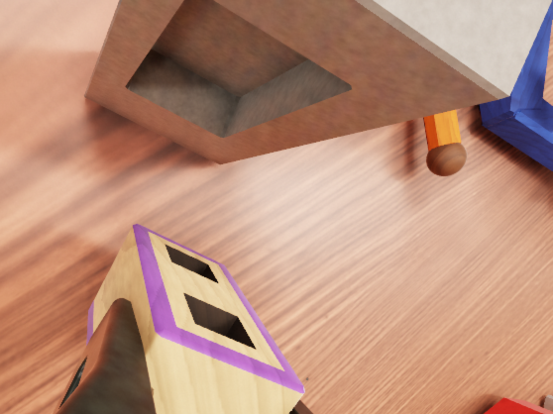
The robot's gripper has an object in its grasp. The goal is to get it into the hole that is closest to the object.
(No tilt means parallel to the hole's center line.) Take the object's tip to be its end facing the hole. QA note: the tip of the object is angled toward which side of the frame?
Right

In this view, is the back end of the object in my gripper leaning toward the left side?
Yes

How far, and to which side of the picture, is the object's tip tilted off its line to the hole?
7° to the right

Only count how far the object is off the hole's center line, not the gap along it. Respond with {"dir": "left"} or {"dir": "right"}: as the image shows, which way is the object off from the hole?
{"dir": "right"}

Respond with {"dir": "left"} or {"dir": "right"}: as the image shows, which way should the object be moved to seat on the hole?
{"dir": "left"}

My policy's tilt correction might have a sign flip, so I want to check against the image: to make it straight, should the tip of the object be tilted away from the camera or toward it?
The tip should be tilted away from the camera.

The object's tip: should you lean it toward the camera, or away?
away

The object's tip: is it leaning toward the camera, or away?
toward
